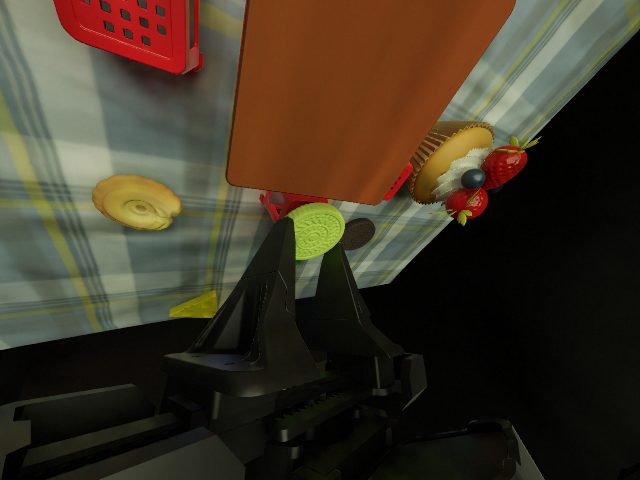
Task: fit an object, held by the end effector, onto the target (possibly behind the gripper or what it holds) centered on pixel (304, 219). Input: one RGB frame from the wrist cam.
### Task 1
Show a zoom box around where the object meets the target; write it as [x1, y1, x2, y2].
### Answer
[260, 170, 360, 270]
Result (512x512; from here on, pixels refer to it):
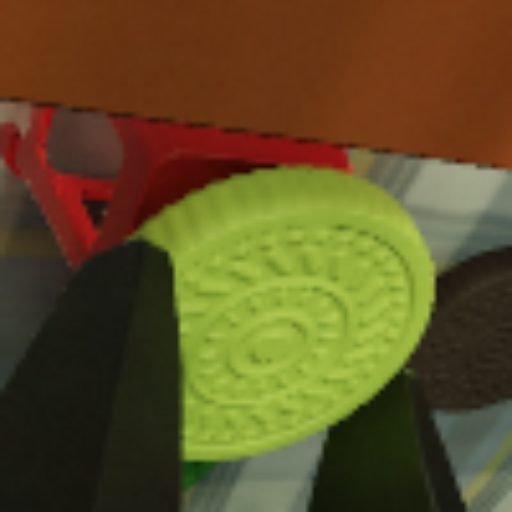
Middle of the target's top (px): [228, 250]
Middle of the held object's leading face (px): [251, 305]
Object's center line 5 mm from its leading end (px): [264, 334]
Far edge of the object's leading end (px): [292, 399]
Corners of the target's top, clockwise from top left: [158, 145], [368, 173], [283, 333], [91, 326]
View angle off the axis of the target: 46.3°
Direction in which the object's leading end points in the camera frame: [-0.35, -0.73, 0.59]
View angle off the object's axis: 49.9°
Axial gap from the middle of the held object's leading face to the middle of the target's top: 8.4 mm
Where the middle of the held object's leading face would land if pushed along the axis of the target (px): [231, 260]
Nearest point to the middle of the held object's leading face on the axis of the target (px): [248, 296]
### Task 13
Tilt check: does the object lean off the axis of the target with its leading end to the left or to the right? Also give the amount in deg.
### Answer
Left, 0.6°
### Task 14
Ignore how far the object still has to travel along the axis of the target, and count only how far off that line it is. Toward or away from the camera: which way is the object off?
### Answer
Away from the camera
